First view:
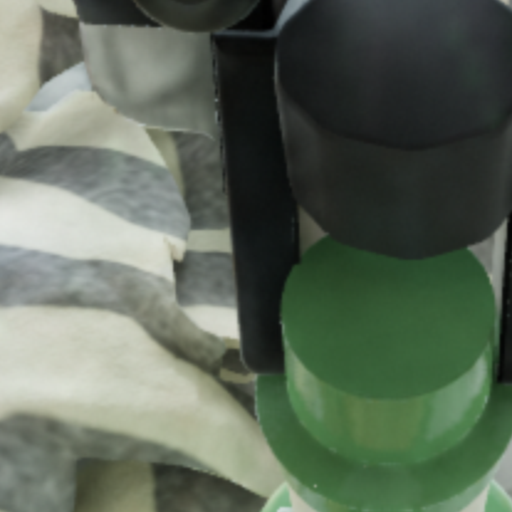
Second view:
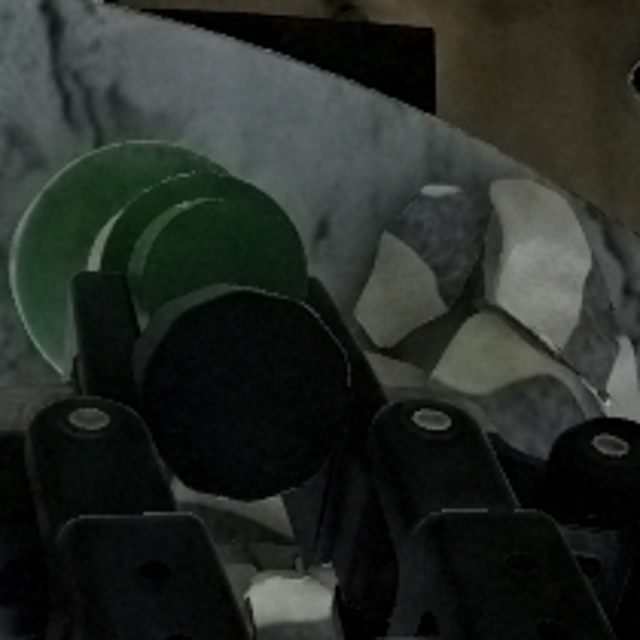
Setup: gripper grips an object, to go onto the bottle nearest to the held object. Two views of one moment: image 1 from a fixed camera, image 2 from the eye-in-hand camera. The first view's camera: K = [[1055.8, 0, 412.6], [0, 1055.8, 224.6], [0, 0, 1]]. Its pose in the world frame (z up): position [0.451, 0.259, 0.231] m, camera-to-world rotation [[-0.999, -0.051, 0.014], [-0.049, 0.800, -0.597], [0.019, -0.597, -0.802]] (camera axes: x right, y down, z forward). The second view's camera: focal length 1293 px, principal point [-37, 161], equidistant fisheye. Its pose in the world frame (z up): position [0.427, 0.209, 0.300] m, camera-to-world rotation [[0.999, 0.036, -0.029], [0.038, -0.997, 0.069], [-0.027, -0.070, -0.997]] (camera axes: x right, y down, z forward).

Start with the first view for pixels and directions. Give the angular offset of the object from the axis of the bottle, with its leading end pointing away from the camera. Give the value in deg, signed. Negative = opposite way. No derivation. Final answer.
-1
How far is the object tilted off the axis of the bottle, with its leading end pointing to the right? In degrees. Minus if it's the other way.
0
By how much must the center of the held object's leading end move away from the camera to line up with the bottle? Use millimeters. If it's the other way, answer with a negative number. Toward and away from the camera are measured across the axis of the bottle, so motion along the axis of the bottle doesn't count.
-11
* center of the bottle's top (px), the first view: [388, 302]
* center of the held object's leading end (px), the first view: [407, 165]
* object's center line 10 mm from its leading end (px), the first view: [408, 90]
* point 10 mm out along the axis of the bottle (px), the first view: [388, 239]
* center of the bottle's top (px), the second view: [226, 282]
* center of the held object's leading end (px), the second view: [222, 383]
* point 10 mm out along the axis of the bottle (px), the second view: [241, 284]
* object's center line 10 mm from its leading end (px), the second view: [239, 394]
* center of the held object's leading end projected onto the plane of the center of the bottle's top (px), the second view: [213, 378]
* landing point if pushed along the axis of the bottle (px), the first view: [406, 206]
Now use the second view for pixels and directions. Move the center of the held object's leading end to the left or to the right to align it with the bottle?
right
